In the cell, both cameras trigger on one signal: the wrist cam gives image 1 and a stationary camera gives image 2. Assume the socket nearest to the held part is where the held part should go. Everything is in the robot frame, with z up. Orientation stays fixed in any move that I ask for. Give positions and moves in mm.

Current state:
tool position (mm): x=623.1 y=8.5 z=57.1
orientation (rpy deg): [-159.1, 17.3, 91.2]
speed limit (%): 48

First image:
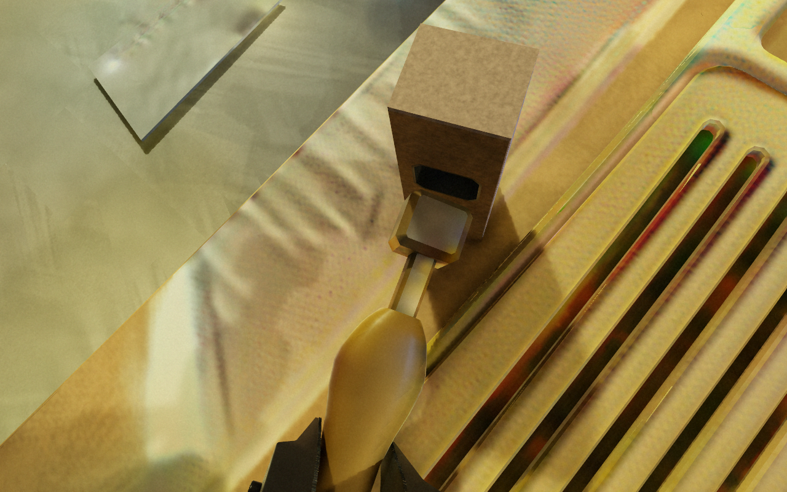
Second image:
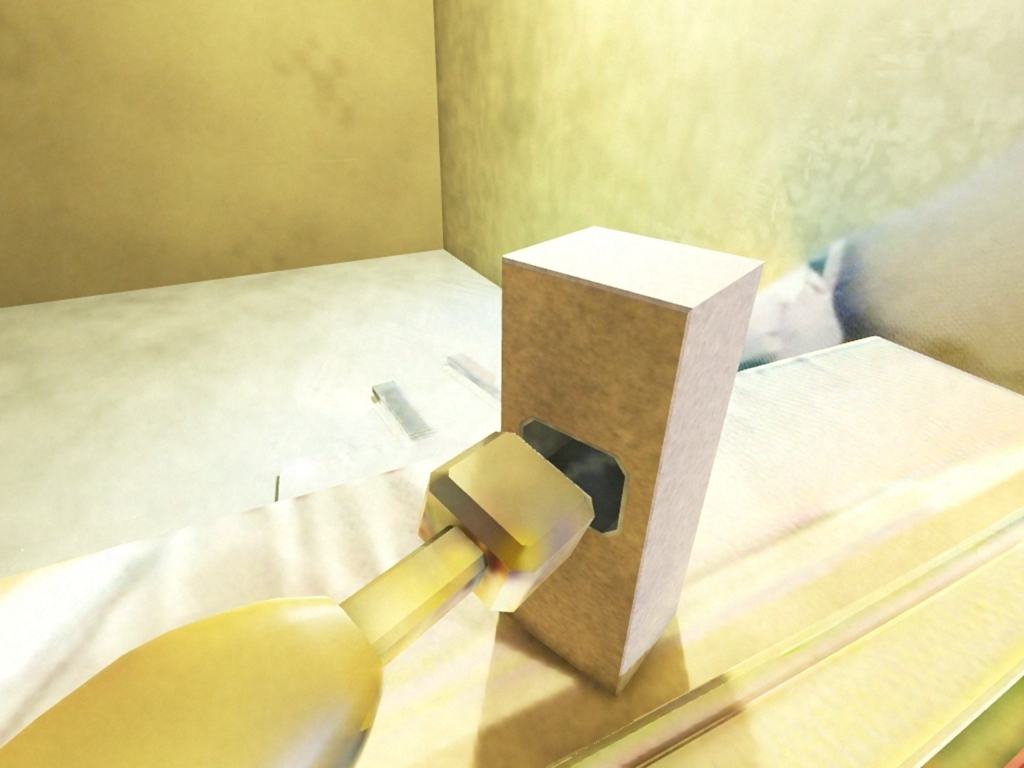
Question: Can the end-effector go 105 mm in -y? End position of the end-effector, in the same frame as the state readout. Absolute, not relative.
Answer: x=623.1 y=-96.5 z=57.1

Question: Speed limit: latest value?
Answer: 48%
